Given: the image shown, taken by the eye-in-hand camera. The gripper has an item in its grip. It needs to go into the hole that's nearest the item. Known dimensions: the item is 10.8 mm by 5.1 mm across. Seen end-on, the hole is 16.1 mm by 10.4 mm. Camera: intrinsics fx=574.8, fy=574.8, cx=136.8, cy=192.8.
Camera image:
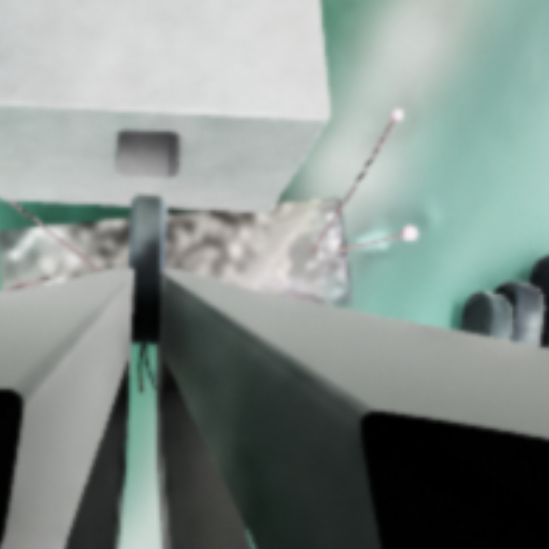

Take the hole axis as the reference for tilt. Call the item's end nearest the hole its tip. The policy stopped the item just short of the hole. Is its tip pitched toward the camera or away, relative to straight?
Its tip is pitched toward the camera.
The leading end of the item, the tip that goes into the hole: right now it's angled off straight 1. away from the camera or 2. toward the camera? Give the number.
2
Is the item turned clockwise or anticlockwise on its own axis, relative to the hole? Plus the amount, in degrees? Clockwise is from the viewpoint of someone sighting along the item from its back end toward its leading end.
0 degrees
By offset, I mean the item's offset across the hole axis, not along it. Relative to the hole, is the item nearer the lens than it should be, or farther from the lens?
Nearer
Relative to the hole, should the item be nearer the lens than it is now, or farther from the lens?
Farther
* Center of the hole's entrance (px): [147, 156]
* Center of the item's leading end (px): [148, 194]
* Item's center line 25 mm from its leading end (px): [143, 367]
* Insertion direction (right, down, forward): [0.05, -0.92, 0.39]
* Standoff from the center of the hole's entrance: 7.3 mm
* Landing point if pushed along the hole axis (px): [150, 150]
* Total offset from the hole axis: 2.0 mm
